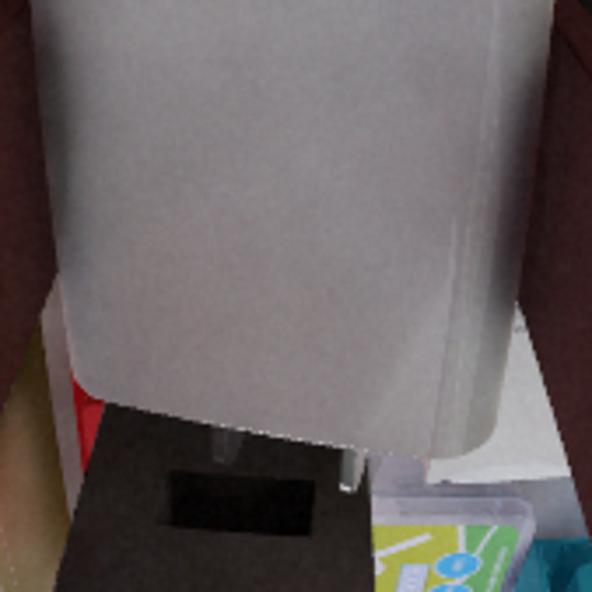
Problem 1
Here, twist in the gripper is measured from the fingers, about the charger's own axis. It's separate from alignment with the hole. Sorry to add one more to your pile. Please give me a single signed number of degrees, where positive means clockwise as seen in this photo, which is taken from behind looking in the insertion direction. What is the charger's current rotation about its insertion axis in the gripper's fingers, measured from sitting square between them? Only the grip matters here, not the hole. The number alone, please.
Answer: 15
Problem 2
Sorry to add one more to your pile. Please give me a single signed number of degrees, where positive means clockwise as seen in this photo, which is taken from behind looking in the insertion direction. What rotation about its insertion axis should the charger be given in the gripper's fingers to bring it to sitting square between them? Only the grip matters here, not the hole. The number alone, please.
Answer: -15
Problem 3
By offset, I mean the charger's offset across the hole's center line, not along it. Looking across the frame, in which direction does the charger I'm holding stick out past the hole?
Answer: To the right.
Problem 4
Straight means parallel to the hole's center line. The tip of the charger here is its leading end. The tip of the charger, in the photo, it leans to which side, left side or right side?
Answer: right
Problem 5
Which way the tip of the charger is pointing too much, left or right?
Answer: It points too much to the right.
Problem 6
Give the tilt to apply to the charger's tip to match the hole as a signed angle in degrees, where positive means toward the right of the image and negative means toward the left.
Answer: -3°
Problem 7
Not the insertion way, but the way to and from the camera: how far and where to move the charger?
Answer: 2.2 mm closer to the camera
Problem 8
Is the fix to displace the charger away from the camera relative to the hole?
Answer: No
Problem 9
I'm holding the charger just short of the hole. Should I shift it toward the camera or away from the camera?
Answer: I should shift it toward the camera.
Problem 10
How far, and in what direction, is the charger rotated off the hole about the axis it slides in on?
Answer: 15 degrees clockwise
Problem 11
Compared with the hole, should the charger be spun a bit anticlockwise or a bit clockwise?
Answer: anticlockwise
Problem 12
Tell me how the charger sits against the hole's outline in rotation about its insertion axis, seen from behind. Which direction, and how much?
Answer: Clockwise, 15 degrees
